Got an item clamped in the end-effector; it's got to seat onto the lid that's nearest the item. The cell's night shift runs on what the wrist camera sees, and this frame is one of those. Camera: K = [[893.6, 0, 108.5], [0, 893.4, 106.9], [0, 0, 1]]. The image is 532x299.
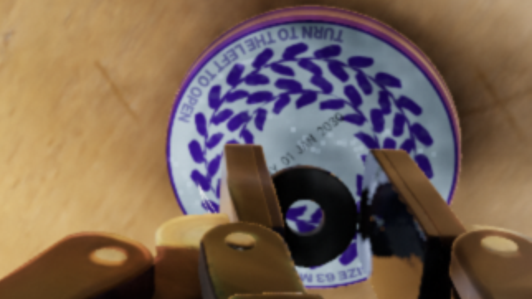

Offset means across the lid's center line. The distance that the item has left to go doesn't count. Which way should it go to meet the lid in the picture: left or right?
Left
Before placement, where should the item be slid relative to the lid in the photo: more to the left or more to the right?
It should be slid more to the left.
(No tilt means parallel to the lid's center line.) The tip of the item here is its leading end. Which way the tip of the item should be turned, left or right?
It should be turned to the right.
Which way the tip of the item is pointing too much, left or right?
It points too much to the left.
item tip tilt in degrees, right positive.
-11.1
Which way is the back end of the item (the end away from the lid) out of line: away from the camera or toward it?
Toward it
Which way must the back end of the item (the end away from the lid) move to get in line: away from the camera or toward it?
Away from the camera
